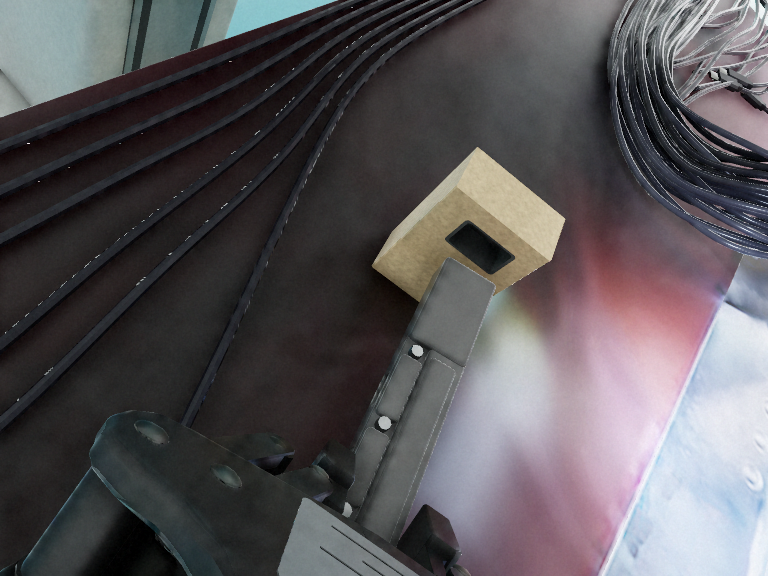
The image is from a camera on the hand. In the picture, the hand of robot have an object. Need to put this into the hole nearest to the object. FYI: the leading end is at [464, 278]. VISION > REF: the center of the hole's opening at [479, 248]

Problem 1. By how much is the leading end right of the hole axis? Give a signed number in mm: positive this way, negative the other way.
-0.3
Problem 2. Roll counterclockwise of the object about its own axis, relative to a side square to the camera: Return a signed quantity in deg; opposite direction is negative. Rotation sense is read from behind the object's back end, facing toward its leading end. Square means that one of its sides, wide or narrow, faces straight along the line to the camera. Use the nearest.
-13
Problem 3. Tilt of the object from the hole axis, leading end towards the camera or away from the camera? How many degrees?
away, 1 degree
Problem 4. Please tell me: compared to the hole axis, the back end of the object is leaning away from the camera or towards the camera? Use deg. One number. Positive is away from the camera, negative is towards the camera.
-1
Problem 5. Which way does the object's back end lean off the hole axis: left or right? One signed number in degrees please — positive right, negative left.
1
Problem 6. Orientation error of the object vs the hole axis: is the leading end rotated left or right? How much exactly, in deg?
left, 1 degree
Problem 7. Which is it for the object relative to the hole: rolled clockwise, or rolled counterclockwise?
counterclockwise
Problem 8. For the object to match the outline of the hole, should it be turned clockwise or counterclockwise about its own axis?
clockwise
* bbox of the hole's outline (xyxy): [447, 222, 512, 272]
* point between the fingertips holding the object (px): [368, 509]
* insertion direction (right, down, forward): [0.40, -0.71, 0.58]
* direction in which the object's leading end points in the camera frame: [0.38, -0.70, 0.60]
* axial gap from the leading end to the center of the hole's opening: 15.3 mm
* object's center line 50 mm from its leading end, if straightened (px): [404, 410]
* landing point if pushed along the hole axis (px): [479, 246]
